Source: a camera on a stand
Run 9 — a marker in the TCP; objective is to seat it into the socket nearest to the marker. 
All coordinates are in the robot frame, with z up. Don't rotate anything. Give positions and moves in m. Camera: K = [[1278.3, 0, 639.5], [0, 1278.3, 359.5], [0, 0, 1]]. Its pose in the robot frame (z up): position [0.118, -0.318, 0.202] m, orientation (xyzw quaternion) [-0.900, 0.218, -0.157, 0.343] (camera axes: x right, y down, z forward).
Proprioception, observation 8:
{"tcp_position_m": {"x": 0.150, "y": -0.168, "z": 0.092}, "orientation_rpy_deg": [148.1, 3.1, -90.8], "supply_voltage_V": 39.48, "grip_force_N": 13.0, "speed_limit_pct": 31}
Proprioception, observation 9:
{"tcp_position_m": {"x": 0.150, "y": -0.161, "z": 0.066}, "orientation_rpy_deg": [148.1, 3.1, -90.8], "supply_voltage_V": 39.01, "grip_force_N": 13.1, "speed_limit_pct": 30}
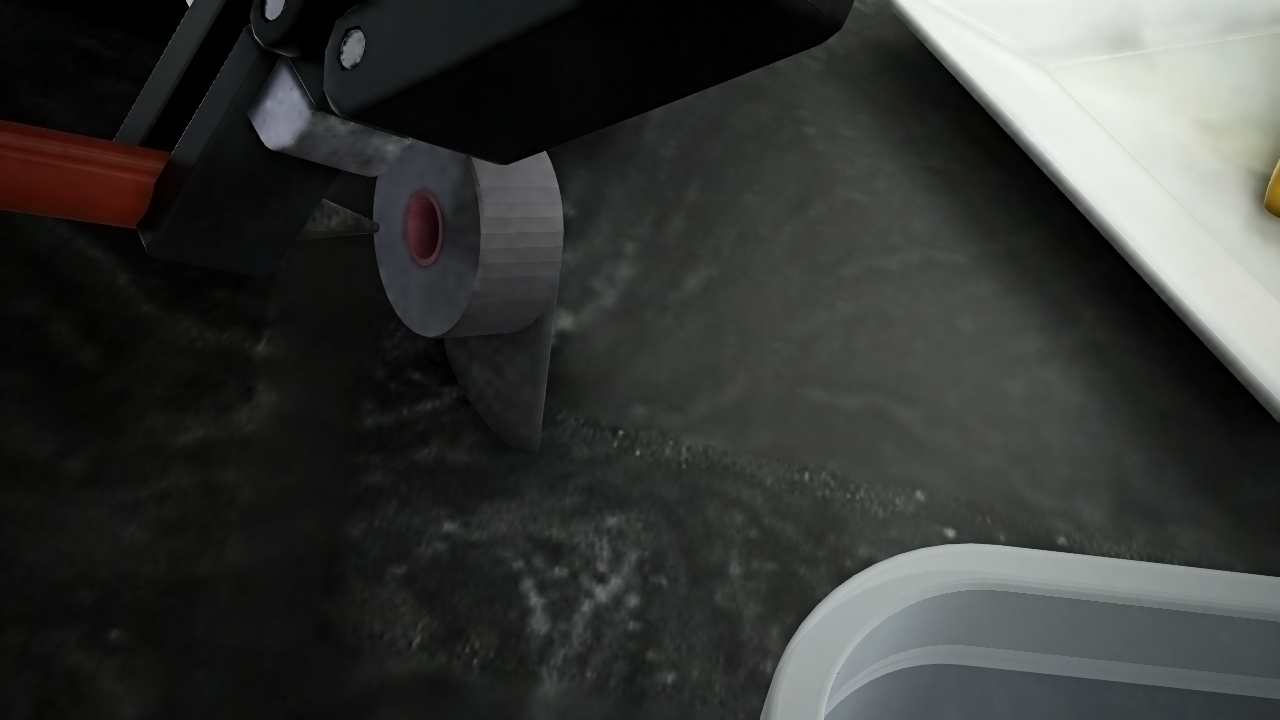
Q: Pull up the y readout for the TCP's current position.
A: -0.161 m

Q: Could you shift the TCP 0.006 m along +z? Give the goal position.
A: {"x": 0.150, "y": -0.161, "z": 0.072}

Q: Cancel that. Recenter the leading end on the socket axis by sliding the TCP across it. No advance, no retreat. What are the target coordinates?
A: {"x": 0.150, "y": -0.163, "z": 0.067}
